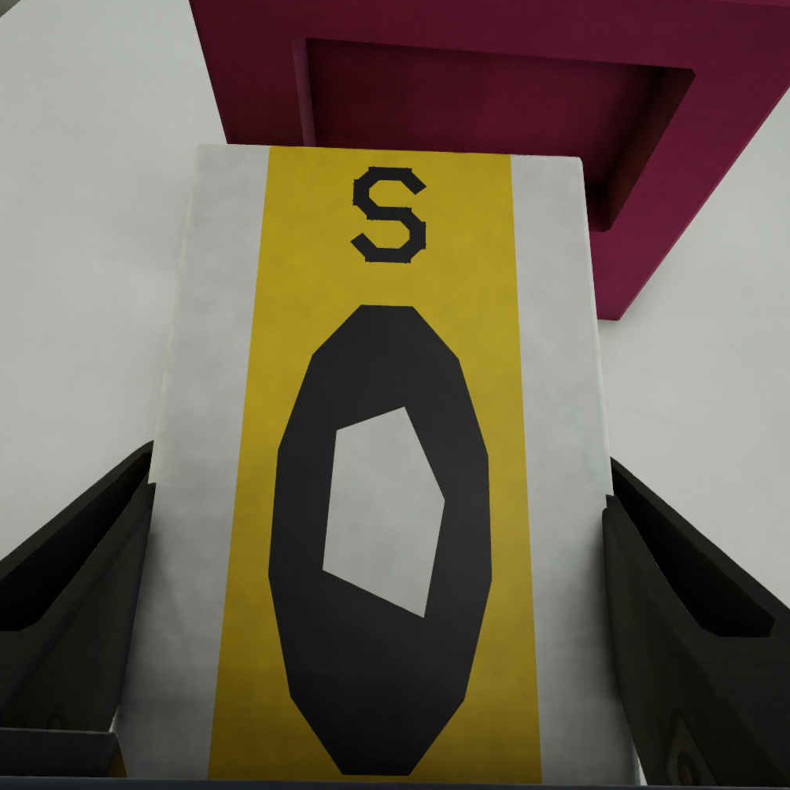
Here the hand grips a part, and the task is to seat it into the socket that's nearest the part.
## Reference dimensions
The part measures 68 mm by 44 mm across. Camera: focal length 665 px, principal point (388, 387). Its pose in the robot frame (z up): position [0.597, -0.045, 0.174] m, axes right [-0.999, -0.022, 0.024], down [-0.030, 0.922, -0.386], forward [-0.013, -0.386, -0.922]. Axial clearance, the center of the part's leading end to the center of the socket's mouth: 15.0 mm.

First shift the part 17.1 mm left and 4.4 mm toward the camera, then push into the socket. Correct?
Not yet. That move goes the wrong way. Swing the part's tail end 3 degrees left and 3 degrees toward the camera, pivoting on its leading end. Shift the part 17.1 mm right and 4.4 mm toward the camera. Then slide it straight in.
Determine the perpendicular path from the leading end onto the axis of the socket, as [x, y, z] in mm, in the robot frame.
[-16.9, 0.9, 5.0]
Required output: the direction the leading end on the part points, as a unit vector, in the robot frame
[0.00, -1.00, 0.05]
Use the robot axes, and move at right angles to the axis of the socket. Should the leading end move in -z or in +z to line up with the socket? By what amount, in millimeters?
+z, 5.0 mm
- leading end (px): (387, 217)
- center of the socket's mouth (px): (474, 149)
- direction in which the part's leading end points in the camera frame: [0.02, -0.94, 0.34]
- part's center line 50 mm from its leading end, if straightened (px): (365, 449)
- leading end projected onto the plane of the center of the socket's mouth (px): (392, 160)
